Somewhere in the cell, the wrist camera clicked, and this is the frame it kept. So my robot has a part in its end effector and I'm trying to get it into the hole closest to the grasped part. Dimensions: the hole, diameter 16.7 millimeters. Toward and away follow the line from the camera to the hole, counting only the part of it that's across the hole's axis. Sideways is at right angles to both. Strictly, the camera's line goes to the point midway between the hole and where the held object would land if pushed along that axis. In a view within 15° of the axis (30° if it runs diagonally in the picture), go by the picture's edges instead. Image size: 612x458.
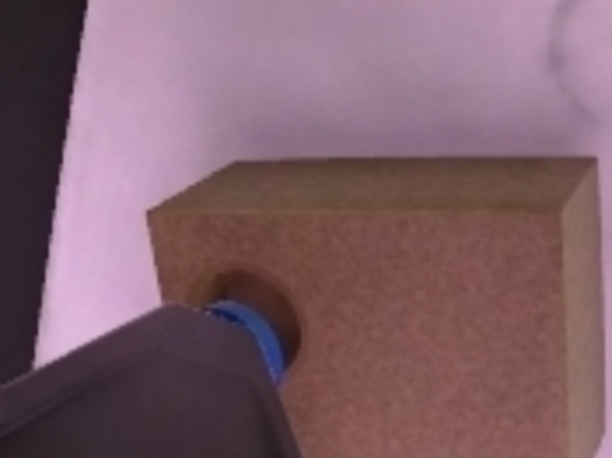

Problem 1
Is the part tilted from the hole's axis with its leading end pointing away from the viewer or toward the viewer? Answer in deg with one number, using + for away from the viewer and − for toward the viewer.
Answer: -1

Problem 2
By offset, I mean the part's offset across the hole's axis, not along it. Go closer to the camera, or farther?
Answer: Farther.

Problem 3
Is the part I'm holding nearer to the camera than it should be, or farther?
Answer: It's nearer than it should be.

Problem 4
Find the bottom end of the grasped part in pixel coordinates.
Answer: (236, 359)

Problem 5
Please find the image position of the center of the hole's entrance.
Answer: (245, 326)

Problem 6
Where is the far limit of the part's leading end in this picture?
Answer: (202, 388)

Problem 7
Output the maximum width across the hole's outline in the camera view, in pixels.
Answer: 121 px

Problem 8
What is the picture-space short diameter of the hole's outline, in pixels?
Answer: 97 px

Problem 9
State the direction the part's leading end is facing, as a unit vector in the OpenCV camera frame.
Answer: [0.60, -0.24, 0.76]

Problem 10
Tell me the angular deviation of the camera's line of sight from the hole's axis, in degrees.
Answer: 36°

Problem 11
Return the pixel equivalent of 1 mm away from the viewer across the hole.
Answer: 5.9

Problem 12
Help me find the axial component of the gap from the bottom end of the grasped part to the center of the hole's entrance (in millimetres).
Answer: 15.5 mm

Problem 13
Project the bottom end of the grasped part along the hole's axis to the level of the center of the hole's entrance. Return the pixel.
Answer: (288, 312)
